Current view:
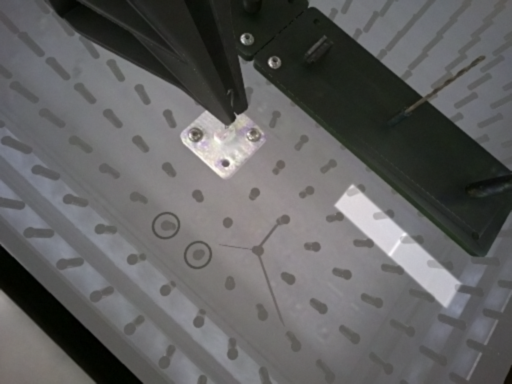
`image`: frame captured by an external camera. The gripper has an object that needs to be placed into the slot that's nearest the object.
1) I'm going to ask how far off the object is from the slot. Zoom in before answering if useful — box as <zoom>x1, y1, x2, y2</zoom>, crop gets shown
<zoom>180, 70, 280, 170</zoom>
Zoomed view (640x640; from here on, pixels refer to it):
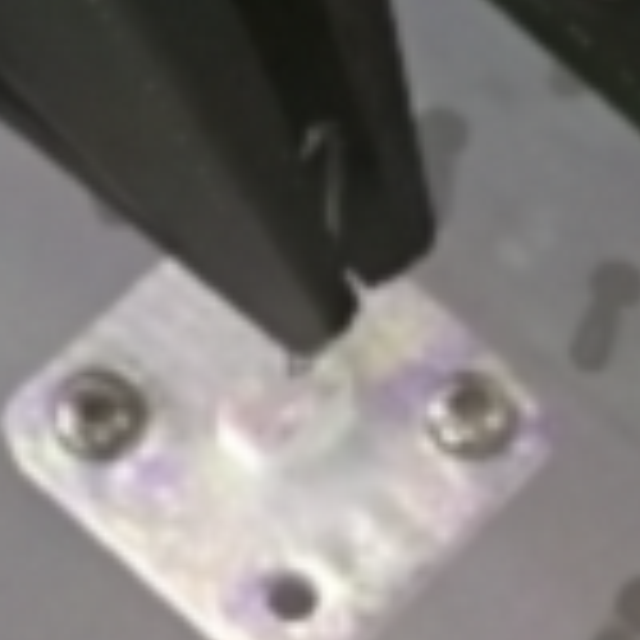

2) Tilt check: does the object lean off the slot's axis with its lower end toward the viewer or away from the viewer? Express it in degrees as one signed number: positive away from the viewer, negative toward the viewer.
1

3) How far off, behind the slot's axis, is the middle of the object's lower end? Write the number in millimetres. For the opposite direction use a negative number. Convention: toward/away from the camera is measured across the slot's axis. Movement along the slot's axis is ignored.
2

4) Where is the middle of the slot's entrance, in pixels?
(285, 390)

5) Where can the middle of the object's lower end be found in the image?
(313, 361)

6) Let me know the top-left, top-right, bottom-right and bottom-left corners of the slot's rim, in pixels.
(239, 417), (312, 347), (330, 363), (257, 433)

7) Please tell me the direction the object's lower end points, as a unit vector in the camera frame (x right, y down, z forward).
[-0.11, 0.19, 0.98]

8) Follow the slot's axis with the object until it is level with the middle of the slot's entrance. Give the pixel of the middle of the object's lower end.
(313, 371)
